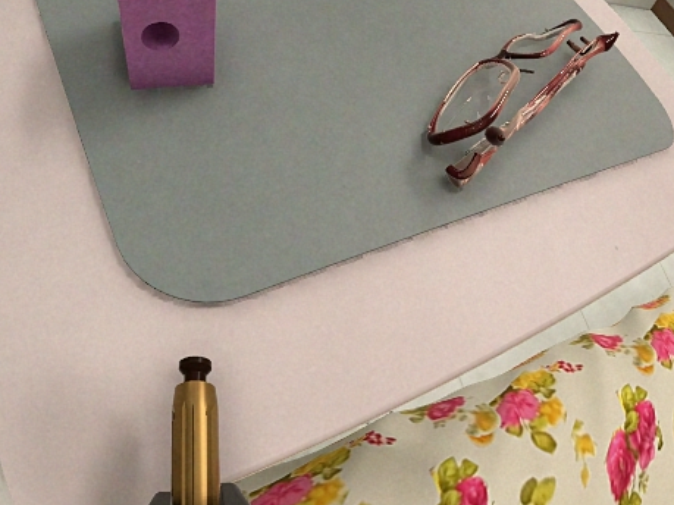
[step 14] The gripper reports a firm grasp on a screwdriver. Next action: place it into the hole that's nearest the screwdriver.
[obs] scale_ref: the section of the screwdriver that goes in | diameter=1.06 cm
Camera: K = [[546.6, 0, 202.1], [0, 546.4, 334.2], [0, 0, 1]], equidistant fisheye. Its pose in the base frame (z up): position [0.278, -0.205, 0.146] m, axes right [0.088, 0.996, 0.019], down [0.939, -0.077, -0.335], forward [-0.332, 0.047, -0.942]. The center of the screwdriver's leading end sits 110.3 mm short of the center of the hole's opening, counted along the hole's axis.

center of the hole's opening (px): (160, 36)
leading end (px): (195, 362)
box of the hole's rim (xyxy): [140, 21, 179, 50]
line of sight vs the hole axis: 39.1°
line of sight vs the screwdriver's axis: 63.2°
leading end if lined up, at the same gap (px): (184, 356)
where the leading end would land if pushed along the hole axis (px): (168, 47)

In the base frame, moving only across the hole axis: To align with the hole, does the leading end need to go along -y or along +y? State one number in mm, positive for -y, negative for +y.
+2.6

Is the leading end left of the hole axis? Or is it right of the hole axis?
right

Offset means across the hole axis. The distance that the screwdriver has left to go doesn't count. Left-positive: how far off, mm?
-2.5 mm

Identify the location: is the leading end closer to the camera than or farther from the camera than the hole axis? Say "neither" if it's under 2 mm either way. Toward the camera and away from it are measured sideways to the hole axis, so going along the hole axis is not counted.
farther

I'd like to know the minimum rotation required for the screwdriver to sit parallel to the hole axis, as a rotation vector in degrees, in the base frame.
[0, 10, 5]

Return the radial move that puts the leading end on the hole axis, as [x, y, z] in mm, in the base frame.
[0.0, -2.6, 5.3]

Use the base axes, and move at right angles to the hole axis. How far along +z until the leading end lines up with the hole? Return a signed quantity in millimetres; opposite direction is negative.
+5.3

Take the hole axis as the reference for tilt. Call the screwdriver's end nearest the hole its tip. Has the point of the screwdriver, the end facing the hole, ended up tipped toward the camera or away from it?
Away from it
